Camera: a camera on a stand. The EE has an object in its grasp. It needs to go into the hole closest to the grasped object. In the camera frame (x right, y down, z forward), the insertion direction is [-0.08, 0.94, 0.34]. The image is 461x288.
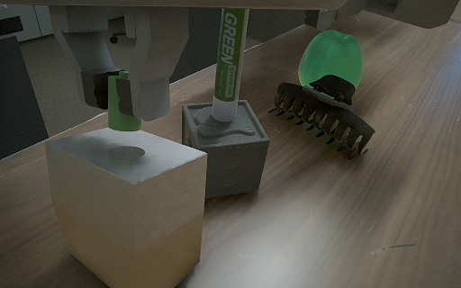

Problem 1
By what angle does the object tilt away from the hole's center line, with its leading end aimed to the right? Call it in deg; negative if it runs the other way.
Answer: -5
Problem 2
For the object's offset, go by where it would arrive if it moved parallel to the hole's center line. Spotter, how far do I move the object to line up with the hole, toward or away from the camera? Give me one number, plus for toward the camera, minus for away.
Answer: +6.4 mm
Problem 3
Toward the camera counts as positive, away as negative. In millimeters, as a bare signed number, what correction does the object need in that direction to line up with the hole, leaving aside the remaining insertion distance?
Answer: 6.4
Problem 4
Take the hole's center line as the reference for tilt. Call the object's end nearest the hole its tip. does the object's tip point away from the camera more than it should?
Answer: no
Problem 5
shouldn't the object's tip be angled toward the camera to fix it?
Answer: no
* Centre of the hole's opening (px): (125, 152)
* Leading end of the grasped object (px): (124, 127)
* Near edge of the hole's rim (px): (126, 160)
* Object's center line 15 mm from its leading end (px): (126, 97)
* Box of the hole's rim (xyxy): [105, 145, 145, 160]
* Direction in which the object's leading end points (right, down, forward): [-0.14, 0.95, 0.26]
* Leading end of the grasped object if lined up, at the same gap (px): (125, 131)
